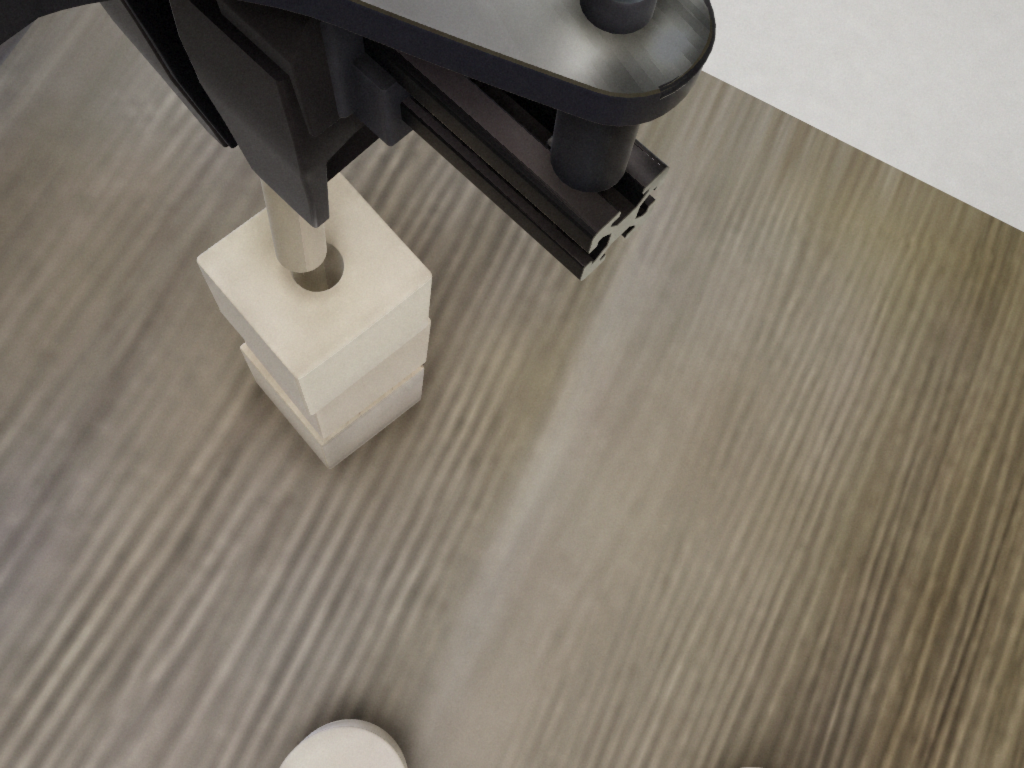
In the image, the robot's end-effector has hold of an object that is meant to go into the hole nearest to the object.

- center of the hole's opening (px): x=317, y=265
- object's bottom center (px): x=301, y=251
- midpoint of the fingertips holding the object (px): x=304, y=115
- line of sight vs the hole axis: 23°
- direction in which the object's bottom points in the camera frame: [-0.13, 0.37, 0.92]
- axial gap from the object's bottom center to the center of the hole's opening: 4.3 mm
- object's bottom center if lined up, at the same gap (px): x=315, y=256
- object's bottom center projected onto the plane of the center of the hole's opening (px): x=303, y=261
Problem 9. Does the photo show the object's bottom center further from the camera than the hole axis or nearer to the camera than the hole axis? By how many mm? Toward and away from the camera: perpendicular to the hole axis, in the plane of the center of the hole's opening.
further, 1.2 mm
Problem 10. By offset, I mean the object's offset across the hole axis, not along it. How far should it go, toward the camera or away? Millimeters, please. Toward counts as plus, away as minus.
+1.2 mm
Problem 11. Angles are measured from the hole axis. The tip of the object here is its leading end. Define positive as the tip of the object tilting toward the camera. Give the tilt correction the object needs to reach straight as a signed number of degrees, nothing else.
-5
